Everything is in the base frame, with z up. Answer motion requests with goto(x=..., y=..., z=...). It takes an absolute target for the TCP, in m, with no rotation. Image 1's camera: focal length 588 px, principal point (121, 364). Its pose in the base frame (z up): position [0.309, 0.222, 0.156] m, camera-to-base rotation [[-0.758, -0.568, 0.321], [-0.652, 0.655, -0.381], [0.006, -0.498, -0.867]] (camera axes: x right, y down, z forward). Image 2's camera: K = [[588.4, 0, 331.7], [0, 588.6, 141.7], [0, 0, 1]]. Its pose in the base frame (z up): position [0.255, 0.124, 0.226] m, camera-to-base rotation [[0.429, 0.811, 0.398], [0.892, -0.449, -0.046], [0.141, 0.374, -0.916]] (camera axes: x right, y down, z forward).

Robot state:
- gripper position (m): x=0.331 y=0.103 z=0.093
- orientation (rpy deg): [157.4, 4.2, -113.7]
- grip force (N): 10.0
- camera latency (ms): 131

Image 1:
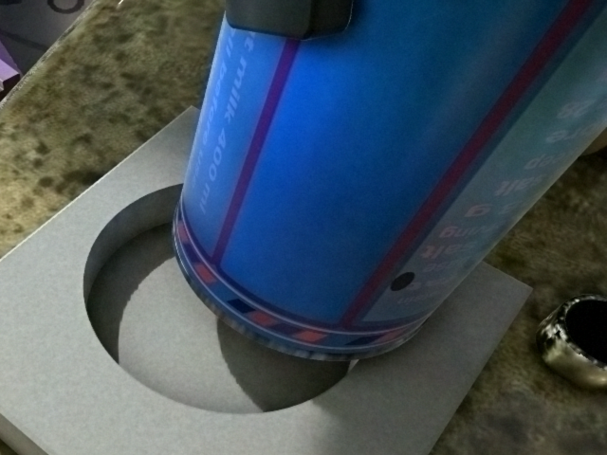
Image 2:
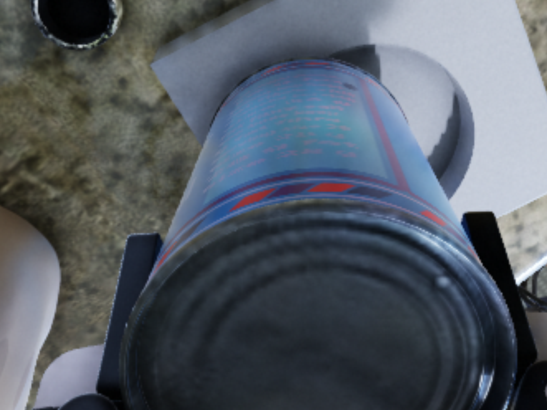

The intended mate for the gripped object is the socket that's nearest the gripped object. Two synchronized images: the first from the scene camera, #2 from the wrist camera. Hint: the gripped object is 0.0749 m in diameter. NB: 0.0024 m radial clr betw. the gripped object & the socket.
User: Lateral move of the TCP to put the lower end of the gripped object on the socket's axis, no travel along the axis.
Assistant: goto(x=0.341, y=0.125, z=0.093)
